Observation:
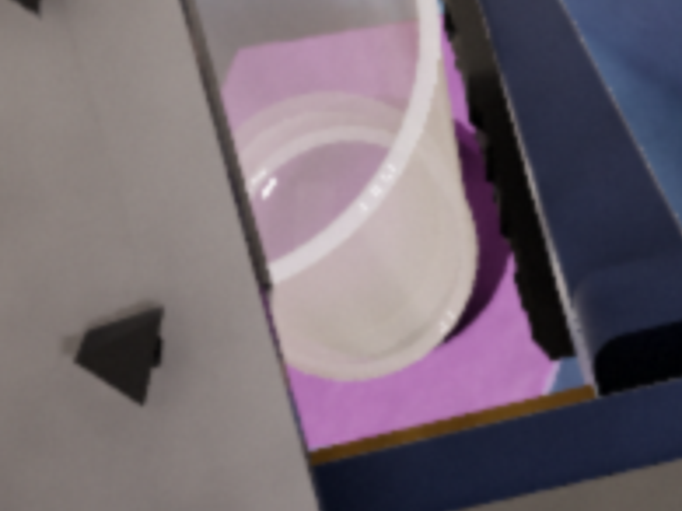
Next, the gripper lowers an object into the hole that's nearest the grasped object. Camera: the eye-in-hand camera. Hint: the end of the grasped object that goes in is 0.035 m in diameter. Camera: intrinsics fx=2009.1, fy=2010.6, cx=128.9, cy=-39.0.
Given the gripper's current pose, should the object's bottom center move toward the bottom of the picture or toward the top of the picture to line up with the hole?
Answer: Up
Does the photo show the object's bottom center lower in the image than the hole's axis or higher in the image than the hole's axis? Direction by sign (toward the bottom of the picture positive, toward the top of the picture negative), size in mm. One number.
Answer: +4
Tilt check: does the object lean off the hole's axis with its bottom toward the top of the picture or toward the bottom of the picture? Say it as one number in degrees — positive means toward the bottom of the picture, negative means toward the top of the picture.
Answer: +4
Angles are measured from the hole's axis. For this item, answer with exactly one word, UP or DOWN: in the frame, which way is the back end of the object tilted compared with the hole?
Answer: UP
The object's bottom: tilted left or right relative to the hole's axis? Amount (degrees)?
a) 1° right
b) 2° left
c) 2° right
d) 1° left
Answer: c
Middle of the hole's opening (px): (379, 225)
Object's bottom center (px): (349, 252)
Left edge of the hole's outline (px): (248, 228)
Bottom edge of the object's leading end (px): (351, 381)
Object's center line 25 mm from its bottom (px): (319, 216)
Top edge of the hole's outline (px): (375, 95)
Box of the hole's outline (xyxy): [249, 96, 512, 358]
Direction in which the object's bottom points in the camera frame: [0.25, 0.31, 0.92]
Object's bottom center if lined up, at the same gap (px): (376, 221)
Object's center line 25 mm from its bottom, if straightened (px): (328, 231)
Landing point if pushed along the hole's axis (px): (352, 255)
